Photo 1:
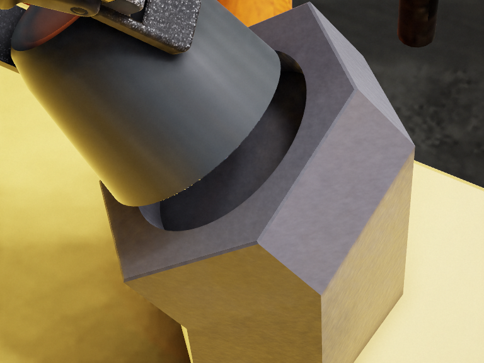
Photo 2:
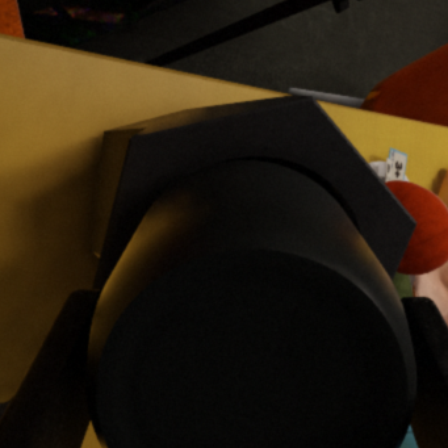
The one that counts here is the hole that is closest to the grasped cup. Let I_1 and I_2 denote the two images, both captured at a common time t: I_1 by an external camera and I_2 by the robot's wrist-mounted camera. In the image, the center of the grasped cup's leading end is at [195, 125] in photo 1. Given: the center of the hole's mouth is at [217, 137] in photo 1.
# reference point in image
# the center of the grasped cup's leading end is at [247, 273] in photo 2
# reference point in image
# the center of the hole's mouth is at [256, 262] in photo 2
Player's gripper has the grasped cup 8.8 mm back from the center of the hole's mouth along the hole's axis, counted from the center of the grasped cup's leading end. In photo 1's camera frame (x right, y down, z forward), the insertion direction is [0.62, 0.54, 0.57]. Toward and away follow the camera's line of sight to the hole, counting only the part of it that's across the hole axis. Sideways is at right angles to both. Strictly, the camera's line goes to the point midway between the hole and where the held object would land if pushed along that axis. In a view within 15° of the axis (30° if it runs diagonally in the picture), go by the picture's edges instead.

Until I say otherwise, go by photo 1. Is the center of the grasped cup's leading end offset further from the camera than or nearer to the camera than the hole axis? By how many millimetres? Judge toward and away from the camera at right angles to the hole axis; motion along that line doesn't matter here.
Further, 3.5 mm

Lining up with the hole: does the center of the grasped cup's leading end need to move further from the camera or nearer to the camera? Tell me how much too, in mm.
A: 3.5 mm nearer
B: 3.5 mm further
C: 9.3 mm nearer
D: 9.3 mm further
A

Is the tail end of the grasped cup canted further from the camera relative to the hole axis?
Yes

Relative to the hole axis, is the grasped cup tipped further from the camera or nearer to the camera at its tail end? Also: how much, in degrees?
Further, 8°
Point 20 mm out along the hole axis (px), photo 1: [182, 107]
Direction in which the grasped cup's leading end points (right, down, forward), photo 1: [0.62, 0.65, 0.45]
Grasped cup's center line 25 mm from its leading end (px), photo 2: [247, 300]
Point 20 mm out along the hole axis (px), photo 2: [262, 288]
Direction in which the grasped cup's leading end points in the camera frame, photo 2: [-0.03, -0.11, 0.99]
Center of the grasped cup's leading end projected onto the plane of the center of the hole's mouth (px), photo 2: [245, 262]
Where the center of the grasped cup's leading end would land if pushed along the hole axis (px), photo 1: [210, 138]

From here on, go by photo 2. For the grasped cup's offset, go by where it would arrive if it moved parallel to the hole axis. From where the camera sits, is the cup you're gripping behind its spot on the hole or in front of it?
In front

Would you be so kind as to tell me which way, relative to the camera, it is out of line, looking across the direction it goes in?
Toward the camera
